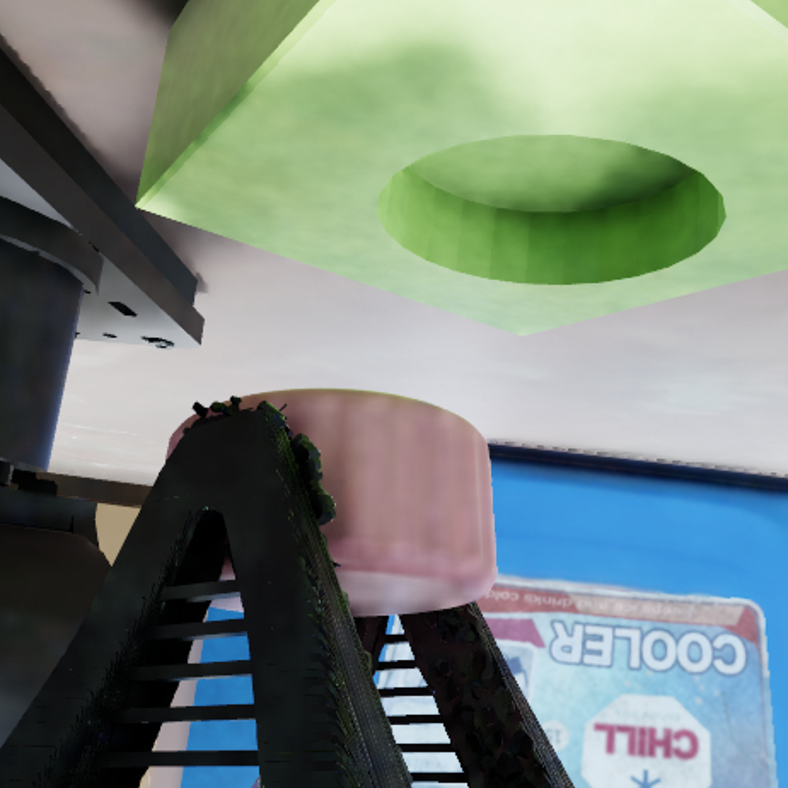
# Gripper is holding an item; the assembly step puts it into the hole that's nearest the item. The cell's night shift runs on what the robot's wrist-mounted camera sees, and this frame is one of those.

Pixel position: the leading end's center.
[329, 443]
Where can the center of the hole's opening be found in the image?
[542, 224]
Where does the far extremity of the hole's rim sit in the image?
[519, 283]
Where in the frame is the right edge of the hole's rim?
[714, 239]
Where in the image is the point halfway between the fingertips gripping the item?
[325, 466]
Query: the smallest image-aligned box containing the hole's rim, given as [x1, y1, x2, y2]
[377, 134, 726, 285]
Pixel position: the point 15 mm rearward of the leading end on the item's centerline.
[327, 530]
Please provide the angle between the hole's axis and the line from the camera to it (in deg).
65°
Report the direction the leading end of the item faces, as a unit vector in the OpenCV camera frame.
[0.01, -0.93, 0.38]
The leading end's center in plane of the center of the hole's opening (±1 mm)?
No
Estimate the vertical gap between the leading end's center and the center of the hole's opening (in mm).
39.1 mm
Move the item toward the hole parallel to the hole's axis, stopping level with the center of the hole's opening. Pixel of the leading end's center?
[357, 231]
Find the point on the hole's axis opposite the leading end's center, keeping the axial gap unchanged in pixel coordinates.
[522, 457]
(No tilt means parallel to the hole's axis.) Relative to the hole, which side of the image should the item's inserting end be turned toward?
Right
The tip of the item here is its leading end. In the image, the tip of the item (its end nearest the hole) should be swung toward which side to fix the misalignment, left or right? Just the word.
right
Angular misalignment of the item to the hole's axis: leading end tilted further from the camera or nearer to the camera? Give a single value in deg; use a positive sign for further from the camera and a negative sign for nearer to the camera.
10
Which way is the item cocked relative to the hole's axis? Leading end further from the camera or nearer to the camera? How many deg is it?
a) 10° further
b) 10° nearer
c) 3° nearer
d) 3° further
a
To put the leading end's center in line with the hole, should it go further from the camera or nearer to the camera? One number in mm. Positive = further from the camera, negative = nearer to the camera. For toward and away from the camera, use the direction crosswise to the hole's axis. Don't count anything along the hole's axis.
-9.5
